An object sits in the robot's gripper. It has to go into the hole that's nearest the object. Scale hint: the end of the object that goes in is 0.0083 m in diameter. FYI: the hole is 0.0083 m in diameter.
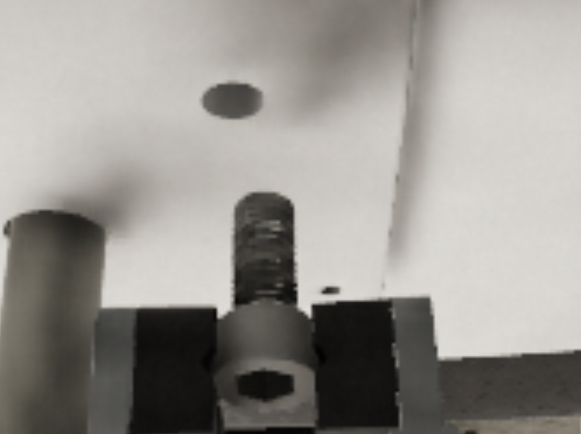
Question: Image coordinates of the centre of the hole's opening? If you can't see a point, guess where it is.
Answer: [233, 101]

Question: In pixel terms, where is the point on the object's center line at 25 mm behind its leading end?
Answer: [265, 363]

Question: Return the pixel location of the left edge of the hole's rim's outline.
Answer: [201, 101]

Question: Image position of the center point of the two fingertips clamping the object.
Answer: [265, 311]

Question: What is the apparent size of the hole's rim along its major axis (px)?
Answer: 63 px

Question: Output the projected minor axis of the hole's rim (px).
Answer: 36 px

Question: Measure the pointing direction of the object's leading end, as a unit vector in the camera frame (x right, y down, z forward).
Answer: [0.01, -0.67, 0.74]

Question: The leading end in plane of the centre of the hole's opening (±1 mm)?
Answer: no

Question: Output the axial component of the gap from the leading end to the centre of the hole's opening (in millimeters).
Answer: 10.2 mm

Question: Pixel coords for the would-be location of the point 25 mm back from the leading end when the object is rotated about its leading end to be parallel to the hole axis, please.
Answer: [264, 382]

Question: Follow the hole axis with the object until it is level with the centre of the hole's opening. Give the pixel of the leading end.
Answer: [263, 145]

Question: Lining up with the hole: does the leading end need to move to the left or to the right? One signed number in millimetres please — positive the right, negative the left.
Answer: -4.1

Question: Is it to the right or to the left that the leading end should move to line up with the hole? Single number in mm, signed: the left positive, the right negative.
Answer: 4.1

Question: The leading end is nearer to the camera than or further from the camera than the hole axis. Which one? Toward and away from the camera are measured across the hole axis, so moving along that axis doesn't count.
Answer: further

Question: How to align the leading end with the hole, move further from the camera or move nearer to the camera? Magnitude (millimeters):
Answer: nearer, 10.8 mm

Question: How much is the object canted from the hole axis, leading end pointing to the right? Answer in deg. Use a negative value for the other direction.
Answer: 0.0

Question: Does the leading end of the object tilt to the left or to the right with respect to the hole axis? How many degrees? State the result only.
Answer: 0.0°

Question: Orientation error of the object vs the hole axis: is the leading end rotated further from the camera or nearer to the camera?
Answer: further

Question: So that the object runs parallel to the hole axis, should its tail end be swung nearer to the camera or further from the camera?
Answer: further

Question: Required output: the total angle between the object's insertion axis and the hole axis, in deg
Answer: 12.2°
